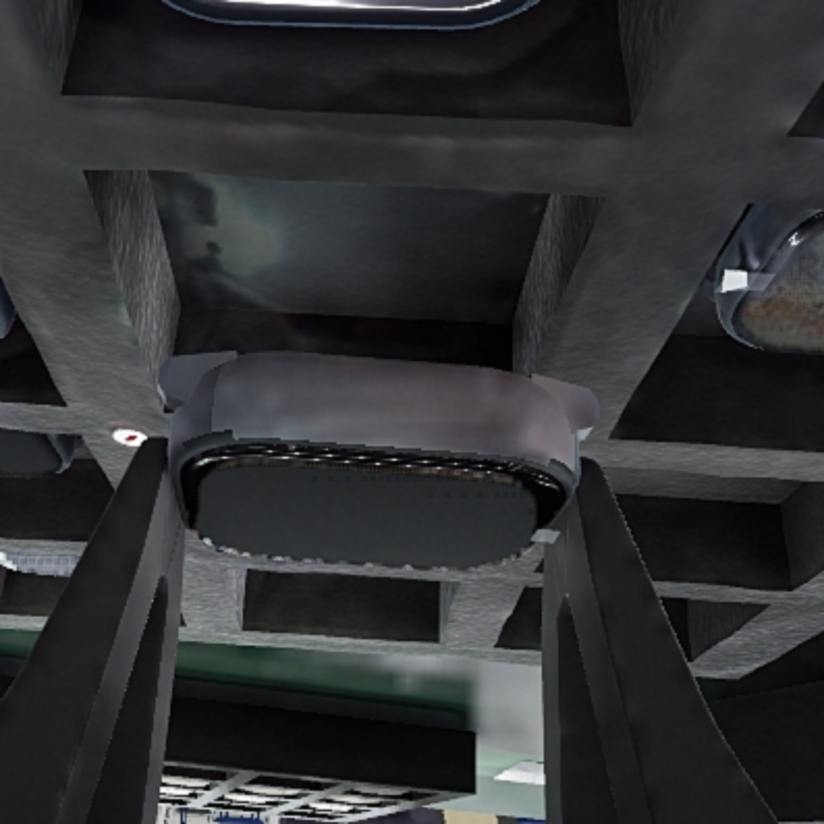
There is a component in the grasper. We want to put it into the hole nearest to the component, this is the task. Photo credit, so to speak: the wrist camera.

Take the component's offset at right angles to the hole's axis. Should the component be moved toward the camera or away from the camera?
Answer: away from the camera
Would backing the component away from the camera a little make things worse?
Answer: No
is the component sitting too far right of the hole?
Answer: yes
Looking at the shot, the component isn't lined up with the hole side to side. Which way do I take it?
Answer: Left
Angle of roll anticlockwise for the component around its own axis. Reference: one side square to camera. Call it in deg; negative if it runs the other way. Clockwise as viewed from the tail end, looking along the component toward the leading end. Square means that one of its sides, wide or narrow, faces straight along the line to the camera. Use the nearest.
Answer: -5
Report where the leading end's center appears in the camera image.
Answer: (369, 413)
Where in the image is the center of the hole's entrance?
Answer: (337, 325)
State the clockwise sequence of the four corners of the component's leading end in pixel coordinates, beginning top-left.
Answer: (205, 333), (561, 361), (496, 475), (216, 455)
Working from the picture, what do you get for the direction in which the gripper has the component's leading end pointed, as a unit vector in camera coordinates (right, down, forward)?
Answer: [0.05, -0.90, 0.44]
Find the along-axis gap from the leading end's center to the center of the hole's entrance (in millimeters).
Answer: 17
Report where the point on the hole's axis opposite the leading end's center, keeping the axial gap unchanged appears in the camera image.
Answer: (328, 436)
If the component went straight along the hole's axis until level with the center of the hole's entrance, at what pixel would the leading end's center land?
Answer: (376, 298)
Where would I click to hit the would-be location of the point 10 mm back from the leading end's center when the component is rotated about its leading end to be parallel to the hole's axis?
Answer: (365, 488)
